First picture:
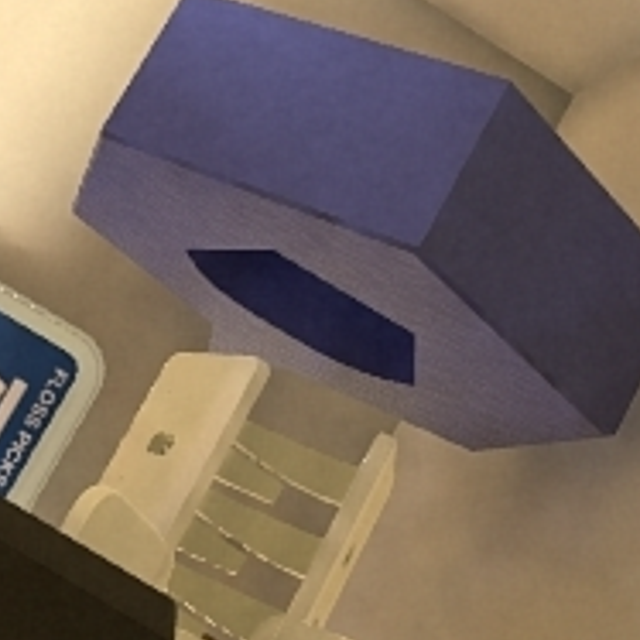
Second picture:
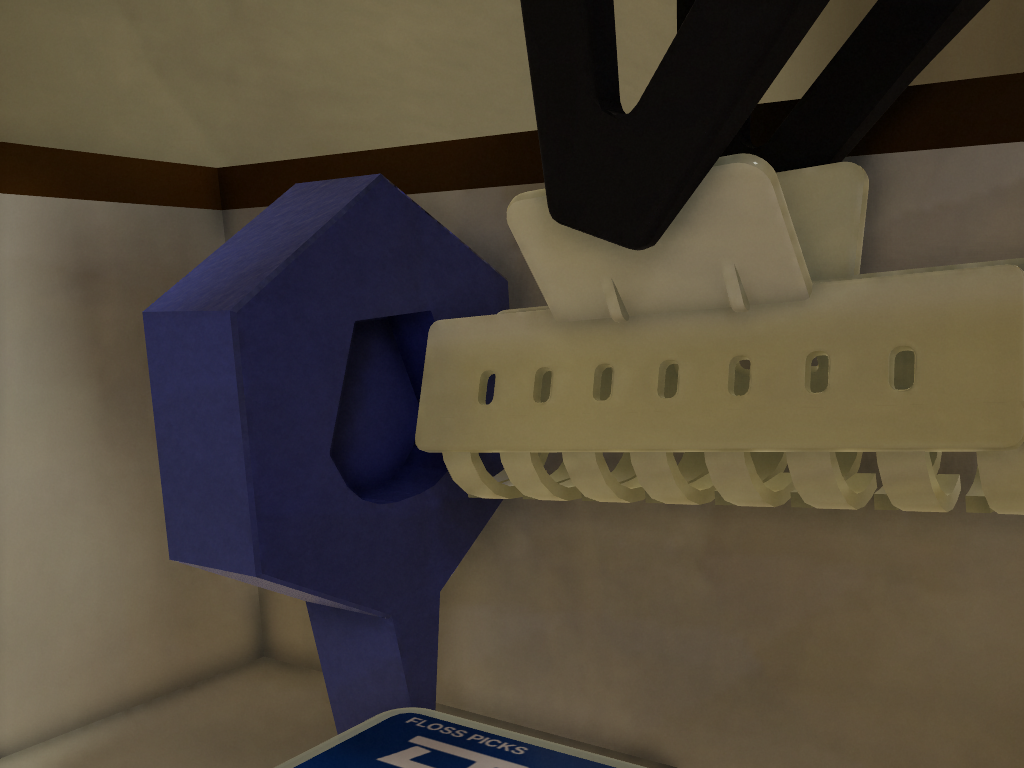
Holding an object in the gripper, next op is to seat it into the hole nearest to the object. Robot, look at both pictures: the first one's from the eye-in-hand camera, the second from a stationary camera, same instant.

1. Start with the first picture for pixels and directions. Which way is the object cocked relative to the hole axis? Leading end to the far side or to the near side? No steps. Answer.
Far side
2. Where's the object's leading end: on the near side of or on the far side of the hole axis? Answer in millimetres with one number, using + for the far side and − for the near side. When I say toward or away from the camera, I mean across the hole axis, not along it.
0.4
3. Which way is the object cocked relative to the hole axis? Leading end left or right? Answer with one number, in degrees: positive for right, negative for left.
-1
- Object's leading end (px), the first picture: [294, 410]
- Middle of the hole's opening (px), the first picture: [308, 312]
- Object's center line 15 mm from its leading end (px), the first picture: [239, 513]
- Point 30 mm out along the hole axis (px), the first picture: [195, 516]
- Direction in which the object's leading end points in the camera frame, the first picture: [0.49, -0.83, 0.24]
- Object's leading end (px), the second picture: [473, 404]
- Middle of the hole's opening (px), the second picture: [401, 407]
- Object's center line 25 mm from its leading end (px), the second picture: [602, 399]
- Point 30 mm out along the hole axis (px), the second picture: [549, 415]
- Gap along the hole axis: 12.1 mm
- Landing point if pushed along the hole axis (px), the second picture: [418, 401]
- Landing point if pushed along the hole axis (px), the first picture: [338, 329]
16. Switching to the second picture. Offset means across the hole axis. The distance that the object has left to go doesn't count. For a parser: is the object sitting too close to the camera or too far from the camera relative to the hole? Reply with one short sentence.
It is too far from the camera.
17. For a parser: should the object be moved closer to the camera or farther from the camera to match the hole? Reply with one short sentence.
It should be moved closer to the camera.
